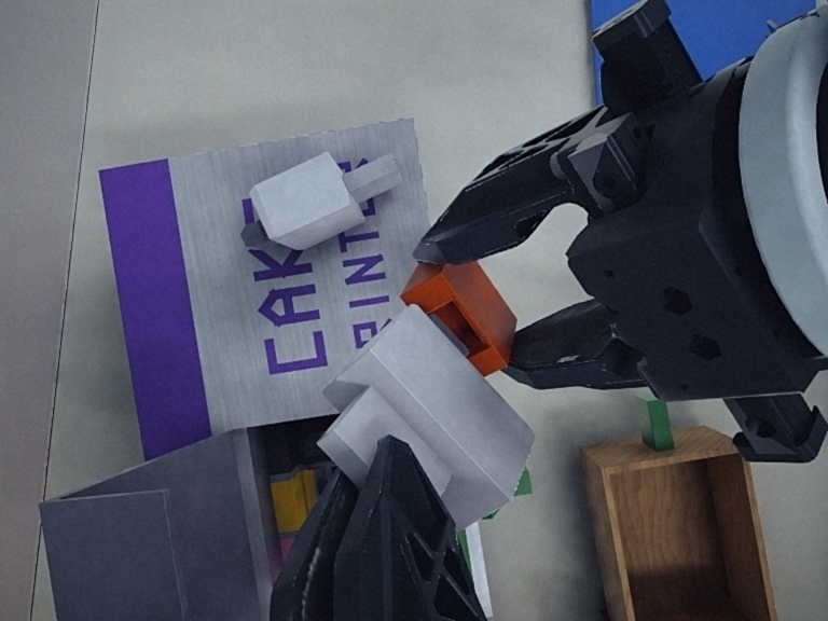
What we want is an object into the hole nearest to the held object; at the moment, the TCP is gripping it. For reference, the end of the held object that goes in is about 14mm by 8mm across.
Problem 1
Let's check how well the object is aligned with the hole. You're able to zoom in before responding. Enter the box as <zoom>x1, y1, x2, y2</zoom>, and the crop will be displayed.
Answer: <zoom>340, 230, 570, 460</zoom>
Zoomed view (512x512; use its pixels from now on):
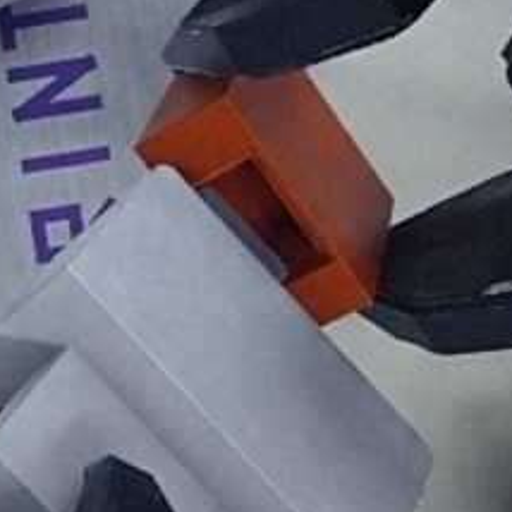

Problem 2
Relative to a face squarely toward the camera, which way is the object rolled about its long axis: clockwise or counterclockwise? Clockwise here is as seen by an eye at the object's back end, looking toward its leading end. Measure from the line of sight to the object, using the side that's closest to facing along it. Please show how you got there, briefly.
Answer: Across its leading end, its midline runs from (197, 197) to (268, 274)
Square to the camera, that would run from (191, 204) to (275, 268)
So it's rolled about 12° clockwise
So: clockwise

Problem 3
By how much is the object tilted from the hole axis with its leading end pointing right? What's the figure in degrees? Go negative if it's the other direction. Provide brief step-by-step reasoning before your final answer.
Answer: Leading end at (233, 236)
50 mm back along its center line: (62, 461)
If it were straight, that would be at (128, 499)
The difference has a component of 74.8 px left
At about 10.91 px/mm, that's 74.8 / 10.91 = 6.9 mm
Its back end leans asin(6.9 / 50) = 8° that way, so its leading end points right
So: 8

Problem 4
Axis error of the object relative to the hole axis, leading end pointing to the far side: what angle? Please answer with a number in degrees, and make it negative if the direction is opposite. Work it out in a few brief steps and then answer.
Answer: If it were straight, the object would be seen about 31° from end-on
It's seen about 31° from end-on
Its back end leans 31 - 31 = 0°
So: 0

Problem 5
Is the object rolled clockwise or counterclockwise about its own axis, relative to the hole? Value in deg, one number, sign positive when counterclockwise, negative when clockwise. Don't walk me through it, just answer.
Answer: 11

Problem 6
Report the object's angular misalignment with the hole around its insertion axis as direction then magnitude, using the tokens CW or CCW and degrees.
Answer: CCW 11

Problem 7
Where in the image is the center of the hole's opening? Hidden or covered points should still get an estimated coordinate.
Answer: (254, 224)

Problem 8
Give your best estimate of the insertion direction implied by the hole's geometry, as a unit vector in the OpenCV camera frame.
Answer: [0.23, -0.45, 0.86]

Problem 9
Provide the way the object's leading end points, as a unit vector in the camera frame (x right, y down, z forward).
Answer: [0.35, -0.38, 0.85]

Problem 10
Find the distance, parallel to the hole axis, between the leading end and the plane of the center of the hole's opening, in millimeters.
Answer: 3.9 mm

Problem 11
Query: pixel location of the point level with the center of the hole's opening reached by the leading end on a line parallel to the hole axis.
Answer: (239, 220)
